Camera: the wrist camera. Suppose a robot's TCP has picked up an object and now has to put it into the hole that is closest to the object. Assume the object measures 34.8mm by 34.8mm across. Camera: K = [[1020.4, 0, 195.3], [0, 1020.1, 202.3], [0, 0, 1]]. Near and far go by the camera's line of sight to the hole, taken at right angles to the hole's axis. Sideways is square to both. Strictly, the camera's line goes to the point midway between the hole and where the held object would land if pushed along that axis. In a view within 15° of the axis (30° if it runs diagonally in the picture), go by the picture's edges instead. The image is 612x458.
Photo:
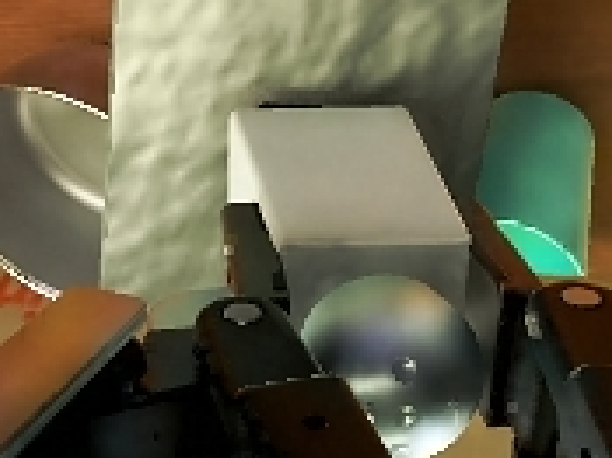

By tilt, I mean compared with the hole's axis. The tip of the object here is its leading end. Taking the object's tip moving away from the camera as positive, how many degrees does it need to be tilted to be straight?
4°
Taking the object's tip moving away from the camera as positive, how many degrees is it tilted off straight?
-4°
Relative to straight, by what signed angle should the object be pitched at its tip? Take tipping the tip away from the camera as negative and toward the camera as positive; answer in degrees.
-4°
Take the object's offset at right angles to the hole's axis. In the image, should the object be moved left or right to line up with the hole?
Right
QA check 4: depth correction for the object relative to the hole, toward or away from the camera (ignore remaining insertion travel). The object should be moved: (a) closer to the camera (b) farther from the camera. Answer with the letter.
b
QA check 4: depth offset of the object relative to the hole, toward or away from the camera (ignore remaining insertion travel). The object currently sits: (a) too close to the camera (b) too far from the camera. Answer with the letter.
a
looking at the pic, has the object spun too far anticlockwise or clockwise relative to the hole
anticlockwise
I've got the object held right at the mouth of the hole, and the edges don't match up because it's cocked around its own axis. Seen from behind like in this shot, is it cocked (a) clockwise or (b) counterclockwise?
b
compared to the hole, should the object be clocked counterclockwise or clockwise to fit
clockwise
